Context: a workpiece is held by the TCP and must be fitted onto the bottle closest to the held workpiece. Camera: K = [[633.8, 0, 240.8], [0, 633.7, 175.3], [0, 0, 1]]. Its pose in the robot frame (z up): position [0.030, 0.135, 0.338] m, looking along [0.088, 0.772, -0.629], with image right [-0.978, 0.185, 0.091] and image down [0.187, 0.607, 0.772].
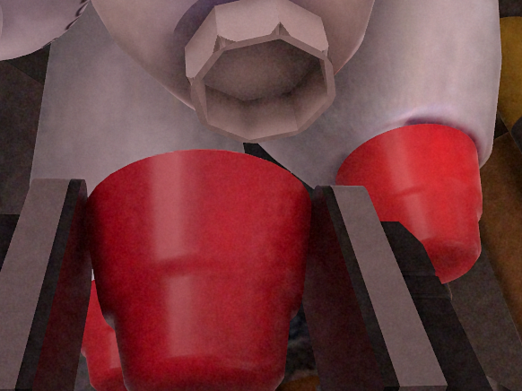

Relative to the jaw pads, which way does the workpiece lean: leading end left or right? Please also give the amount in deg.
left, 1.3°
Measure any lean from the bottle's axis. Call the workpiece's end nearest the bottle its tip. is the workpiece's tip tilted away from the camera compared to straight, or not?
no
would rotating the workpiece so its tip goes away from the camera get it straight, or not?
yes
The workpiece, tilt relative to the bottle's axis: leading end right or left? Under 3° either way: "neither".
neither
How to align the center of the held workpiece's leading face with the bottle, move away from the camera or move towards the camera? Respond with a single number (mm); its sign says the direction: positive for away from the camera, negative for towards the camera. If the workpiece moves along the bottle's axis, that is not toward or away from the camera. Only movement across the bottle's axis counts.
3
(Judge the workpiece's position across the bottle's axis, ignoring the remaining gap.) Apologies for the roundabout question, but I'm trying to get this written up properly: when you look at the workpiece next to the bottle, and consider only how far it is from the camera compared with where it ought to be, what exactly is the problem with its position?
It's too close to the camera
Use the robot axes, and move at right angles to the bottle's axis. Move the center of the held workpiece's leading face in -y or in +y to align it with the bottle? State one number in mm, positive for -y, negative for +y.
-4
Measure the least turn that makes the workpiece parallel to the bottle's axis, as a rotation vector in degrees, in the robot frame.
[3, -2, 0]
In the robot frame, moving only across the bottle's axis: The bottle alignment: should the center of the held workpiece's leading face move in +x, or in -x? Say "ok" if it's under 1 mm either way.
-x
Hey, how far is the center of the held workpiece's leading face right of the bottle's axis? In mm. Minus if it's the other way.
-13
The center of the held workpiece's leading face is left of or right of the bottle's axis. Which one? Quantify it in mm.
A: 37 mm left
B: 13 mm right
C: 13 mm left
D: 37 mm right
C
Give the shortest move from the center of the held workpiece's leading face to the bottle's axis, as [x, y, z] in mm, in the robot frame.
[-12.8, 4.4, 0.0]
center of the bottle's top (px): [263, 93]
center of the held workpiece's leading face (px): [199, 214]
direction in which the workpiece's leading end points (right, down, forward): [-0.07, -0.81, 0.59]
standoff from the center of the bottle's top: 28 mm
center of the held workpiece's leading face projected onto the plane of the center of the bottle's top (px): [191, 90]
